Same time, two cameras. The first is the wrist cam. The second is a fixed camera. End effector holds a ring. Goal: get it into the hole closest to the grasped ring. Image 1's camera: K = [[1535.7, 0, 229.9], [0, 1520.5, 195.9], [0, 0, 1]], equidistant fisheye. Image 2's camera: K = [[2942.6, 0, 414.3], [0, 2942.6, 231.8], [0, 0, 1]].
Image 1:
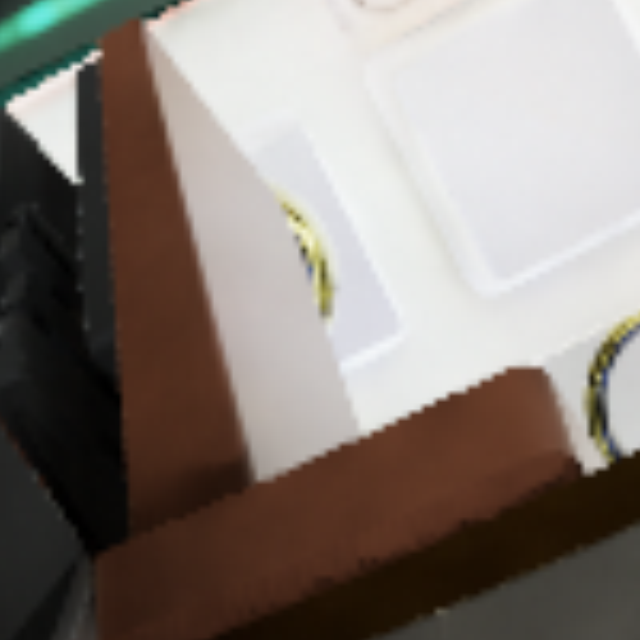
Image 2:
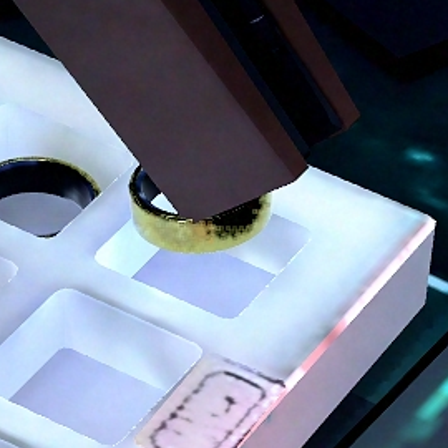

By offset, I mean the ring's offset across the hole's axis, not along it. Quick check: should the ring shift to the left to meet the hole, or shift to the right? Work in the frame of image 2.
It should shift to the right.

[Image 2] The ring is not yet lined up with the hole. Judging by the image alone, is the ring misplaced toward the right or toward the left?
Toward the left

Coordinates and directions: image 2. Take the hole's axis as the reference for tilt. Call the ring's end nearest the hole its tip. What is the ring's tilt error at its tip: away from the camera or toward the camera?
The tip is off by 4.1° toward the camera.

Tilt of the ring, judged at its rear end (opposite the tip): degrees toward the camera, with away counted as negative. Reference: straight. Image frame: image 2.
-4.1°

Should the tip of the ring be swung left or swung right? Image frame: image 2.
It should be swung left.
